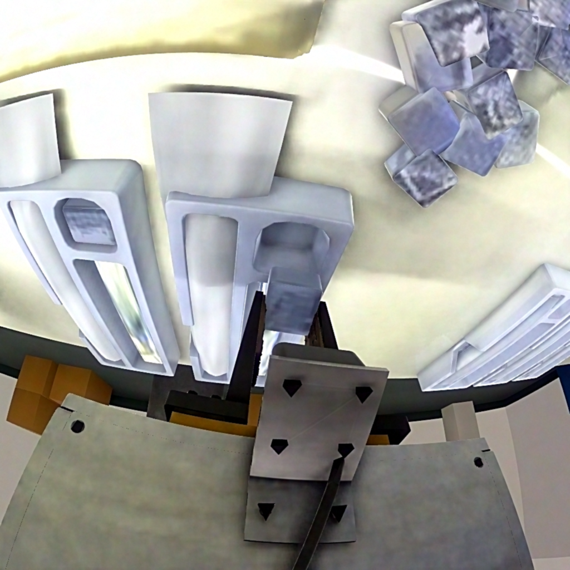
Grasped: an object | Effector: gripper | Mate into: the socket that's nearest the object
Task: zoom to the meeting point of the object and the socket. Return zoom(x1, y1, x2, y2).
zoom(210, 180, 370, 340)
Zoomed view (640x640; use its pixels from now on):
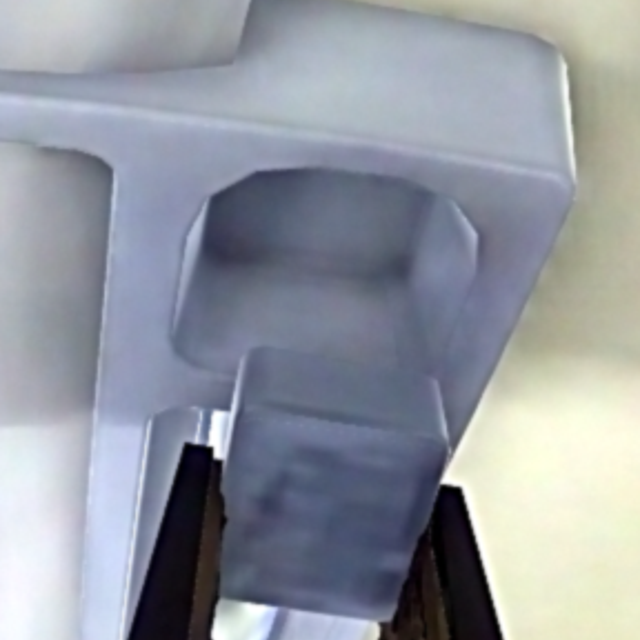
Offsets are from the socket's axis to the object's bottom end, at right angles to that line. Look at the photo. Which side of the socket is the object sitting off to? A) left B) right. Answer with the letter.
A
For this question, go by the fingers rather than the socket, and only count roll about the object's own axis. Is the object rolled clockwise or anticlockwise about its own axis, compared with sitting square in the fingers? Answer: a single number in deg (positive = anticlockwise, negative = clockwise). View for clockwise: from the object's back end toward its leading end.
0
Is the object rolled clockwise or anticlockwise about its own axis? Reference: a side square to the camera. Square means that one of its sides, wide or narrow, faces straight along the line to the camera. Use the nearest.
Clockwise
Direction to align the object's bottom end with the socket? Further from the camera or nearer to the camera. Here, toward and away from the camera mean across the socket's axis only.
Nearer
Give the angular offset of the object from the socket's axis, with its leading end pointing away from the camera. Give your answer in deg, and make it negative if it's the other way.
20
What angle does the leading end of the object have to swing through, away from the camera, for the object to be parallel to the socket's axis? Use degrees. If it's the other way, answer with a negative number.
-20
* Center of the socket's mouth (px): [322, 301]
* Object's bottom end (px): [321, 451]
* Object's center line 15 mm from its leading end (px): [322, 514]
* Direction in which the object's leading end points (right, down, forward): [0.01, -0.53, 0.85]
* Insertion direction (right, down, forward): [-0.01, -0.78, 0.62]
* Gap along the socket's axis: 0.76 cm
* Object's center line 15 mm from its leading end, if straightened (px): [323, 540]
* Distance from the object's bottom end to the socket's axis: 2.26 cm
